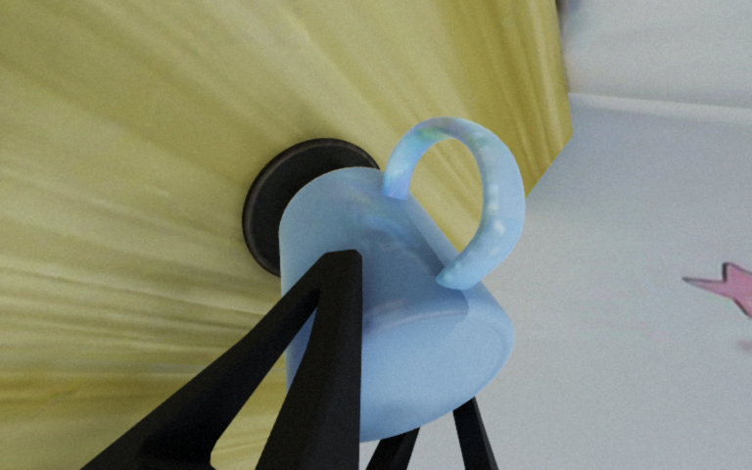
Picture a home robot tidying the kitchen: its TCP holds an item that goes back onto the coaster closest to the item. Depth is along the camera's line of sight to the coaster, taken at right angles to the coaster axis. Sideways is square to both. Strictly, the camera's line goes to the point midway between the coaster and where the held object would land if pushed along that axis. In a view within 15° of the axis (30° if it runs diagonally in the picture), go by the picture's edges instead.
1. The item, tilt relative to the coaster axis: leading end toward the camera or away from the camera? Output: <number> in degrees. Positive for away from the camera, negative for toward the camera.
8

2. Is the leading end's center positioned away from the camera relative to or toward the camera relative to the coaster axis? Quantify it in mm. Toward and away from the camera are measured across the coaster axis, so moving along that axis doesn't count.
Toward, 14 mm

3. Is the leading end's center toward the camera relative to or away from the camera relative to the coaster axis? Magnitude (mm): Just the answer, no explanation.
Toward, 14 mm

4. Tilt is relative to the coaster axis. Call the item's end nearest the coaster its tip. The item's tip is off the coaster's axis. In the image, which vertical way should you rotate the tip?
Down

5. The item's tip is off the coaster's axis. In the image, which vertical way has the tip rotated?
Up
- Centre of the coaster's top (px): (325, 217)
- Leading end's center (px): (352, 232)
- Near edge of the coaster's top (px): (268, 166)
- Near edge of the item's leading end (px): (305, 183)
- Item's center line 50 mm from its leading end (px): (376, 296)
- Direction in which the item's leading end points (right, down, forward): [-0.28, -0.58, 0.77]
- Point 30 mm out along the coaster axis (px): (346, 237)
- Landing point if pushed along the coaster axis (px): (318, 201)
